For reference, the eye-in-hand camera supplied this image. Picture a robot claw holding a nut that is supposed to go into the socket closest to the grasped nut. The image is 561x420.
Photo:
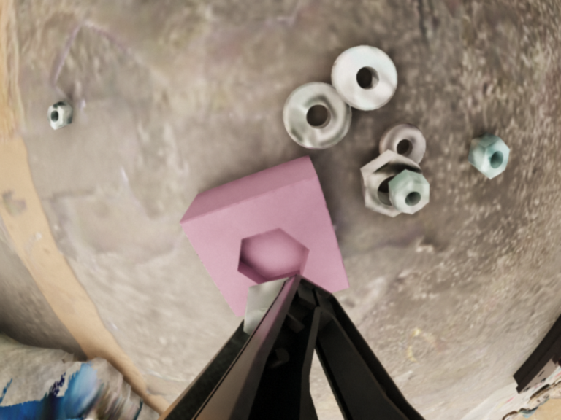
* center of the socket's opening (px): (272, 260)
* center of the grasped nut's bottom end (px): (280, 300)
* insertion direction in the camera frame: [-0.01, -0.44, 0.90]
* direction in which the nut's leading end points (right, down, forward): [-0.01, -0.54, 0.84]
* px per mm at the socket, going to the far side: 2.5
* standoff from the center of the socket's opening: 15.6 mm
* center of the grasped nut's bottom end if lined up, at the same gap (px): (272, 293)
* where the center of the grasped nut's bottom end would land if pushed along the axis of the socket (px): (279, 268)

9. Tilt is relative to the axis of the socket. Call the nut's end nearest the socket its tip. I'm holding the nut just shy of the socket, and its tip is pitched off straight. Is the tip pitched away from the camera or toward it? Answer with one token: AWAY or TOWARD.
TOWARD

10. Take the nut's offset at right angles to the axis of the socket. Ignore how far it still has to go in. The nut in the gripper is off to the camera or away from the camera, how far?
Away from the camera, 2.9 mm.

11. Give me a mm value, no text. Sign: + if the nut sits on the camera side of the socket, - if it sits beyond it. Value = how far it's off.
-2.9
